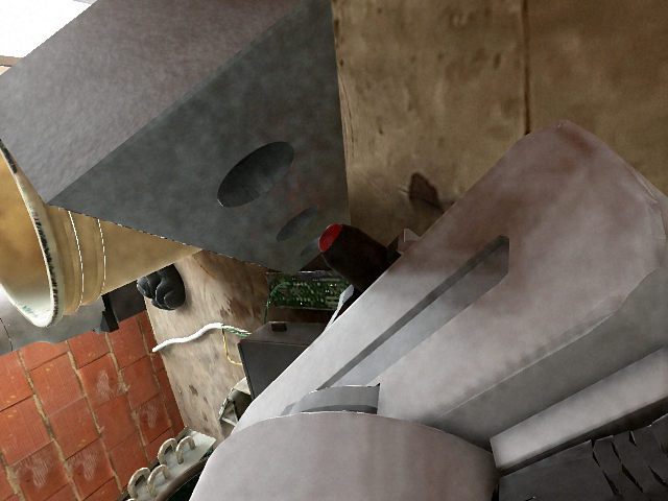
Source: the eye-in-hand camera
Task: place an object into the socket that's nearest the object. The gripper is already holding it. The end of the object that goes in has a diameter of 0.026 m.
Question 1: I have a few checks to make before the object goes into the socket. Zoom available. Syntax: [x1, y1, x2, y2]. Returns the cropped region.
[270, 130, 420, 280]
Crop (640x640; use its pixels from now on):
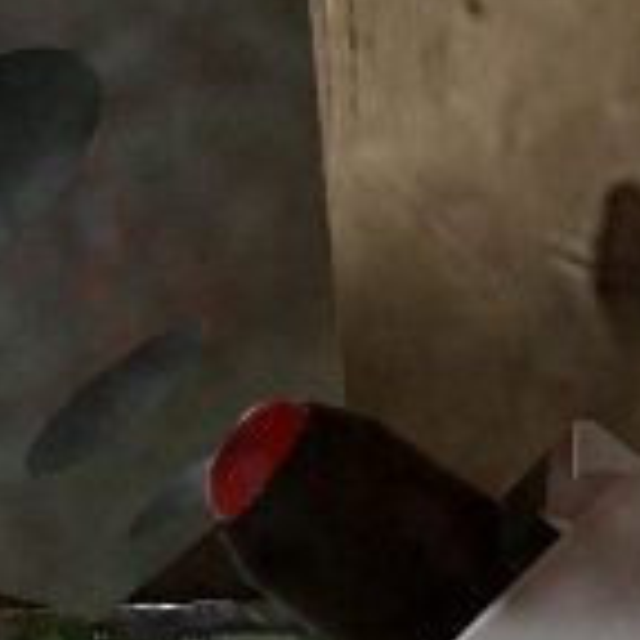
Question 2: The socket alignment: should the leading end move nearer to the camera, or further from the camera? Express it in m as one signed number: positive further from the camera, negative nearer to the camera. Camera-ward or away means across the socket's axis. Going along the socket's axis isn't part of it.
0.0040
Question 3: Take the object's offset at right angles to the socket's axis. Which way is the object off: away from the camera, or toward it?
toward
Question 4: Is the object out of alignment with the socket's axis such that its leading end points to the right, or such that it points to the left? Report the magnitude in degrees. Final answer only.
left, 14.3°
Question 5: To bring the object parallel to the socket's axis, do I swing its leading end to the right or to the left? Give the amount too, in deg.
right, 14.3°
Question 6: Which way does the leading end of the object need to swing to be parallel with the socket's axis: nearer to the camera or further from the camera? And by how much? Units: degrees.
further, 17.5°
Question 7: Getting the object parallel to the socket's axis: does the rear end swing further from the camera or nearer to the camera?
nearer
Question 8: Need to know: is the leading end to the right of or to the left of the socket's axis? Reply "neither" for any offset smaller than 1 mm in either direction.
right
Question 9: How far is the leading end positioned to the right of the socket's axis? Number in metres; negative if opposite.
0.0076
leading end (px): (226, 436)
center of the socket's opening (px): (118, 400)
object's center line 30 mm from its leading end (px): (416, 577)
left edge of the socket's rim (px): (27, 475)
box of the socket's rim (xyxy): [24, 321, 209, 476]
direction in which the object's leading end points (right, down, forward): [-0.80, -0.58, -0.17]
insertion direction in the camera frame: [-0.63, -0.76, 0.14]
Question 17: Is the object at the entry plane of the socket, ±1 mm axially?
no
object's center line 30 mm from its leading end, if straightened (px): (382, 625)
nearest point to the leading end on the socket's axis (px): (182, 479)
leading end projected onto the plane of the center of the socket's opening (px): (159, 356)
